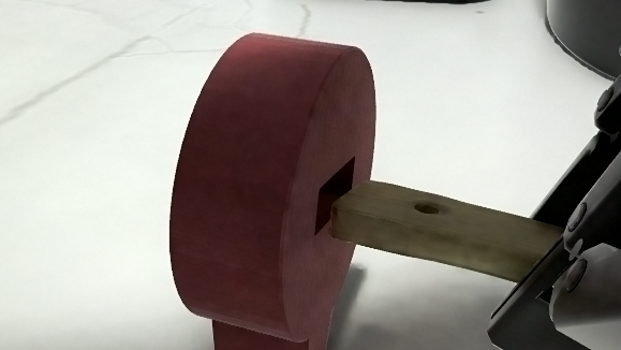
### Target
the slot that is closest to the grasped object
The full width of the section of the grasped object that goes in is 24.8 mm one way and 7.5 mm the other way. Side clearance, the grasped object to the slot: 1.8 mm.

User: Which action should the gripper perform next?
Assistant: Swing the grasped object's back end 4.6° away from the camera, pivoting on its leading end. Move the grasped object 2 mm up in the image and 2 mm toward the camera. Then push it straight in.
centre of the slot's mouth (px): [336, 193]
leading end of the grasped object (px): [345, 205]
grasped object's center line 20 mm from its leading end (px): [427, 224]
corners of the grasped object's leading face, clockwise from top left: [328, 204], [364, 177], [361, 206], [325, 236]
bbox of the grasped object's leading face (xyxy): [325, 177, 364, 236]
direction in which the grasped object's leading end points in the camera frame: [-0.91, -0.16, 0.39]
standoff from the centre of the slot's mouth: 2 mm
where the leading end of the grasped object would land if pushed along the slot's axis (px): [336, 203]
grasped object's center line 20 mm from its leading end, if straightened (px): [429, 222]
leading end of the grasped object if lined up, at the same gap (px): [345, 195]
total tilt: 4.8°
